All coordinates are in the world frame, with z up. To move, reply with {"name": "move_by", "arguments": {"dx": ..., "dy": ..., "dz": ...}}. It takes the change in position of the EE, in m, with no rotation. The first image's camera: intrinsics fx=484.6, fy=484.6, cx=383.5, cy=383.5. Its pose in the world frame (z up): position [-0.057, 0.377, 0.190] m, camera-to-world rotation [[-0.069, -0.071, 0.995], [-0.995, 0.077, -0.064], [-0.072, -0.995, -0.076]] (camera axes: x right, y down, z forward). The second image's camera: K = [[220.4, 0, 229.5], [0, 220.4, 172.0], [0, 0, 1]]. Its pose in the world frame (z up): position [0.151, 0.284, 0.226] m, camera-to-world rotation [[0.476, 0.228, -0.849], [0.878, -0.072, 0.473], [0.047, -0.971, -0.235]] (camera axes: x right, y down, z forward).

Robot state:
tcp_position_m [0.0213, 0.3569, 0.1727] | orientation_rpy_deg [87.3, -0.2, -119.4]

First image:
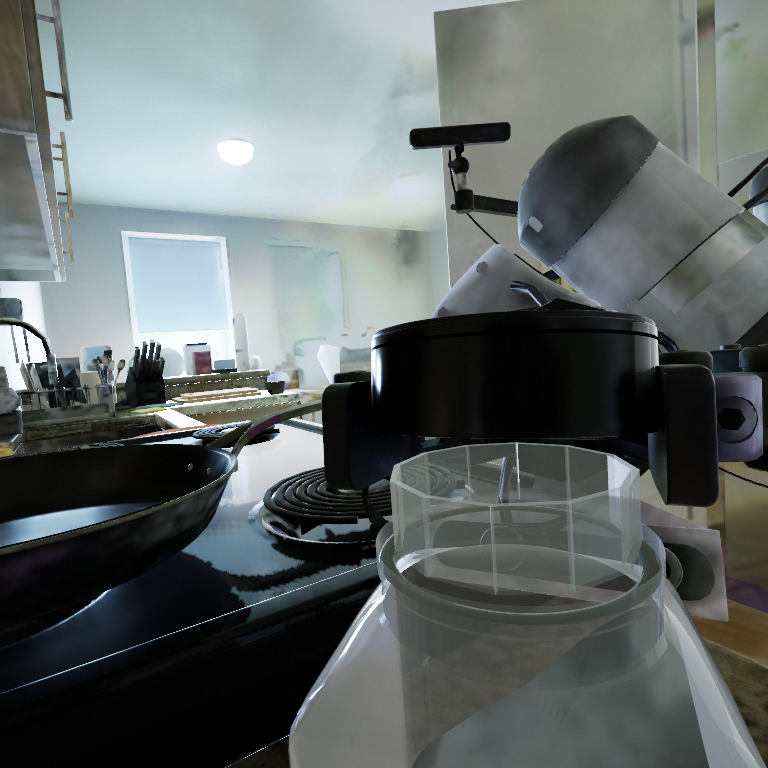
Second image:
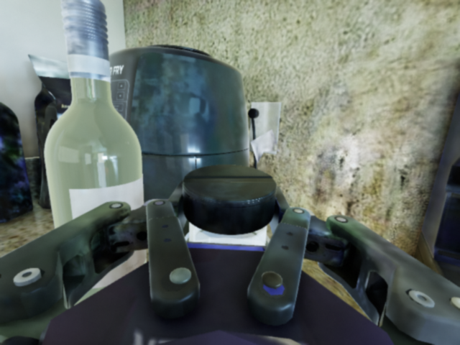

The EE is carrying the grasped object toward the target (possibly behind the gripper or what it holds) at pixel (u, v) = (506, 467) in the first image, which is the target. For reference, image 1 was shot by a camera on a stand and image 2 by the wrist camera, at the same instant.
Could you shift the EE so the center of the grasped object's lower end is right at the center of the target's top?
{"name": "move_by", "arguments": {"dx": 0.0004, "dy": 0.0003, "dz": -0.0082}}
